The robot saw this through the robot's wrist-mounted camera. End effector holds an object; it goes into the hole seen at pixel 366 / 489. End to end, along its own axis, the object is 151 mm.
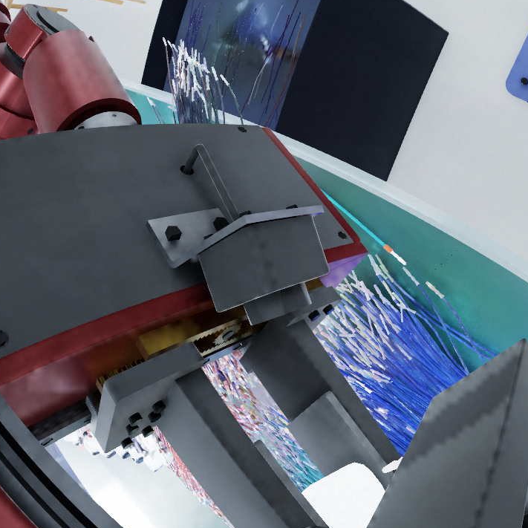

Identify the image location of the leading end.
(384, 470)

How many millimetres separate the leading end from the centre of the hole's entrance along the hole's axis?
12.7 mm

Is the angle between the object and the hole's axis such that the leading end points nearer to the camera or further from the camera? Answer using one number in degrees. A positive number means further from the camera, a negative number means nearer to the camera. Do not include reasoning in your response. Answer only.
1

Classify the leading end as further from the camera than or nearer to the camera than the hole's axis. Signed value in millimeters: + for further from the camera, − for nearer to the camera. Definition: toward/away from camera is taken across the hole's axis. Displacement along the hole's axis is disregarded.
-2.0

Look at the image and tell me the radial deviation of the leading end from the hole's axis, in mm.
3.4
